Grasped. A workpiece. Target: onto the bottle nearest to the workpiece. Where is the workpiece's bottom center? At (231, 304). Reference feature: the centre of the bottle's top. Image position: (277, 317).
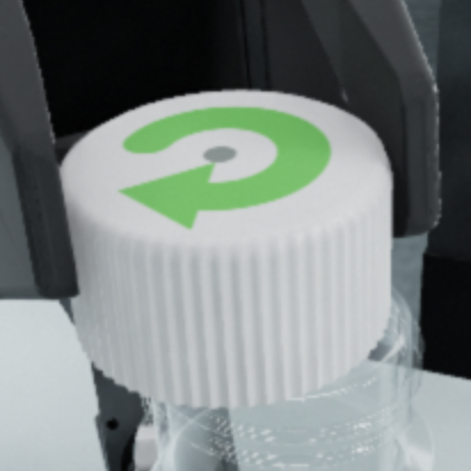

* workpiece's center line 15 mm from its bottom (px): (221, 173)
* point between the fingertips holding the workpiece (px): (239, 193)
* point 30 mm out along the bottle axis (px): (267, 33)
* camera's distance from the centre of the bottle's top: 10.7 cm
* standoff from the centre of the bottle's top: 2.0 mm
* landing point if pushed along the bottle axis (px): (232, 321)
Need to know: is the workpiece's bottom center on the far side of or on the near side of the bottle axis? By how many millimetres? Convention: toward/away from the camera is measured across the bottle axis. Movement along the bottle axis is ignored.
near side, 0.2 mm
